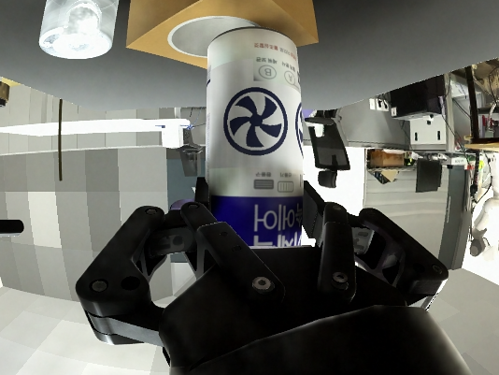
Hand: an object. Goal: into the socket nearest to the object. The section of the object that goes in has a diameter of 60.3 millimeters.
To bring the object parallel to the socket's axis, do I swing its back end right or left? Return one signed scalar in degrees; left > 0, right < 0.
-1
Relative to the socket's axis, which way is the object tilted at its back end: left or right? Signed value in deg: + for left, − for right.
+1
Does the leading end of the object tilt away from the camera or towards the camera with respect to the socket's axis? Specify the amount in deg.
6° away
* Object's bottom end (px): [252, 49]
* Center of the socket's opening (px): [218, 40]
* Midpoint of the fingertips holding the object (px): [251, 188]
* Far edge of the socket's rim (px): [221, 56]
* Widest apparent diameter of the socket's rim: 93 px
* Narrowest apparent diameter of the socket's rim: 39 px
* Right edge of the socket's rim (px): [264, 39]
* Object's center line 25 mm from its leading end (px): [253, 81]
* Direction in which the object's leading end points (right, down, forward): [0.02, -1.00, 0.02]
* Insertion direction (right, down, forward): [-0.01, -1.00, -0.09]
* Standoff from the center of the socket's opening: 5.9 mm
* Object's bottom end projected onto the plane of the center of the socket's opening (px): [251, 41]
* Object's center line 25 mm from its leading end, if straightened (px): [253, 83]
